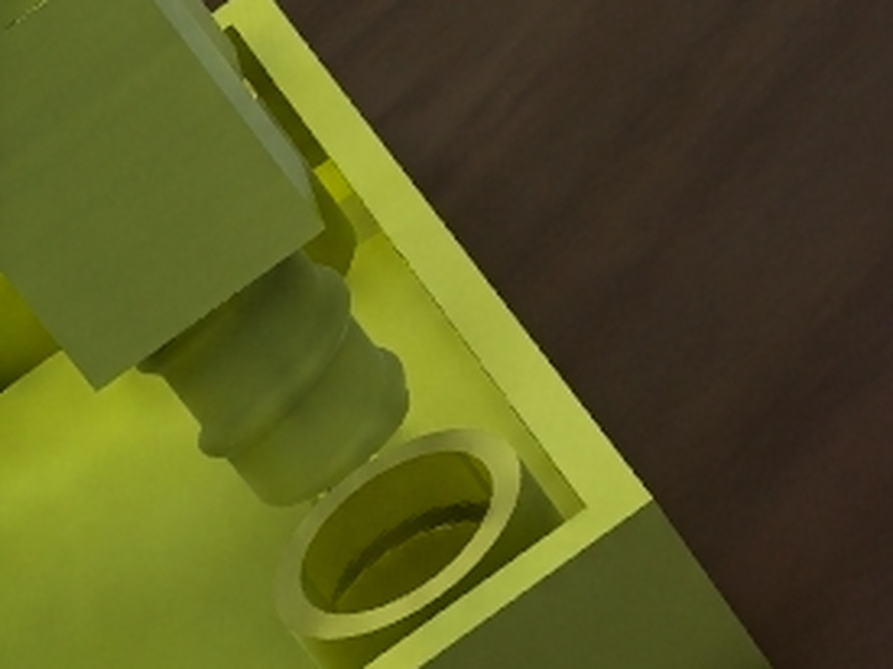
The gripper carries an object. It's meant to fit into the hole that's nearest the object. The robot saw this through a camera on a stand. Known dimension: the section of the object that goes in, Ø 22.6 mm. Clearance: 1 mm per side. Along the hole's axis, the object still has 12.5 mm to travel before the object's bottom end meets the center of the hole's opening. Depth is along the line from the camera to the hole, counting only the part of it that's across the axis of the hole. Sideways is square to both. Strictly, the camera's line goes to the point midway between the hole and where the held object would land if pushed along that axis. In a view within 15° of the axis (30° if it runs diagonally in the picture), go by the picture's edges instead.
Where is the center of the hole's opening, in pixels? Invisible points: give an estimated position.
(396, 531)
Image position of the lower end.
(338, 449)
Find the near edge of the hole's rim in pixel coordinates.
(432, 580)
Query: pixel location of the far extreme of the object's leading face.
(322, 427)
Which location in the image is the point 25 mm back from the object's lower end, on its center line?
(203, 274)
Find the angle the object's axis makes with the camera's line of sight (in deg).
72
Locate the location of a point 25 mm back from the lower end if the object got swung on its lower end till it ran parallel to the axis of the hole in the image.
(217, 288)
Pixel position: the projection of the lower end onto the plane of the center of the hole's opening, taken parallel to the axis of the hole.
(397, 527)
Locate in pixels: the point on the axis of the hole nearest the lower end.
(337, 454)
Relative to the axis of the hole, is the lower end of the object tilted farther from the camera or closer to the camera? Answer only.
Closer
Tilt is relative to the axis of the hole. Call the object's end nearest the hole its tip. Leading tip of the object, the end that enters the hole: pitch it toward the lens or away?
Away
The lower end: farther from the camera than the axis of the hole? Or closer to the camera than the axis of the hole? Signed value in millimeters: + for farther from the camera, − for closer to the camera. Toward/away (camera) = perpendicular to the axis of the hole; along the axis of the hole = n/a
0.7
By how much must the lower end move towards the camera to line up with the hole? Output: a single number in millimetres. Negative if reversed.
0.7
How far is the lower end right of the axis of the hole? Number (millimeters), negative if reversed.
0.4
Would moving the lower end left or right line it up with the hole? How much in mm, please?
0.4 mm left
